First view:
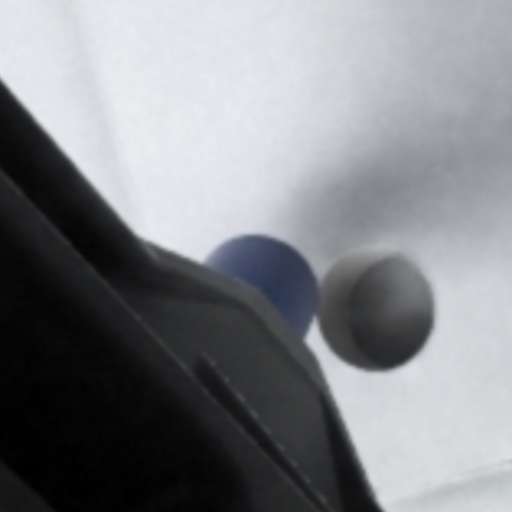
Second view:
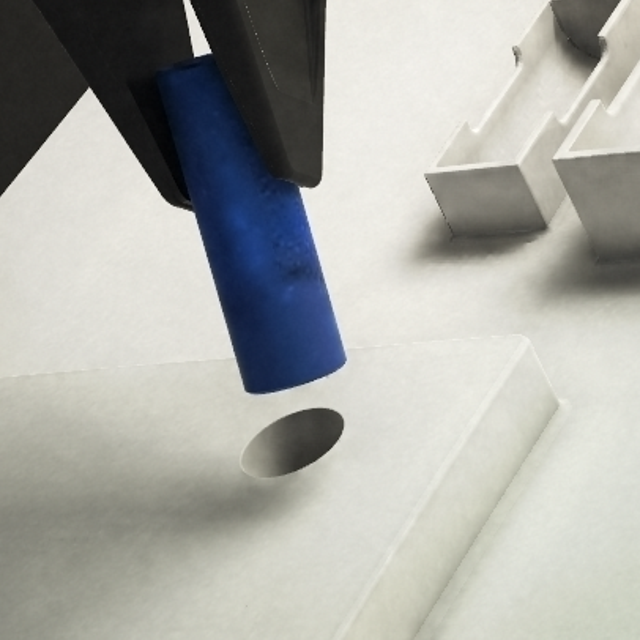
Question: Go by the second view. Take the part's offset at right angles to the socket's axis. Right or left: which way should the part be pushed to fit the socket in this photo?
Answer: It should be pushed to the left.
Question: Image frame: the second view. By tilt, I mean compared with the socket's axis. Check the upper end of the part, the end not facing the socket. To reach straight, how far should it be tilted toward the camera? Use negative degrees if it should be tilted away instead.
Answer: 20°
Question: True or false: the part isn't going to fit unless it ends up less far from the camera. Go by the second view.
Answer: False
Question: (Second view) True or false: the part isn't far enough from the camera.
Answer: True
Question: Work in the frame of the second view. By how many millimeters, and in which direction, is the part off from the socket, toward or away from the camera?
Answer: 10.3 mm toward the camera
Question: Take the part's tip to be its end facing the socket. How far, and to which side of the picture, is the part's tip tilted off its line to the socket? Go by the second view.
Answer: 9° to the left
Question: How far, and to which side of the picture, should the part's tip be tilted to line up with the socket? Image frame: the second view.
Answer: 9° to the right
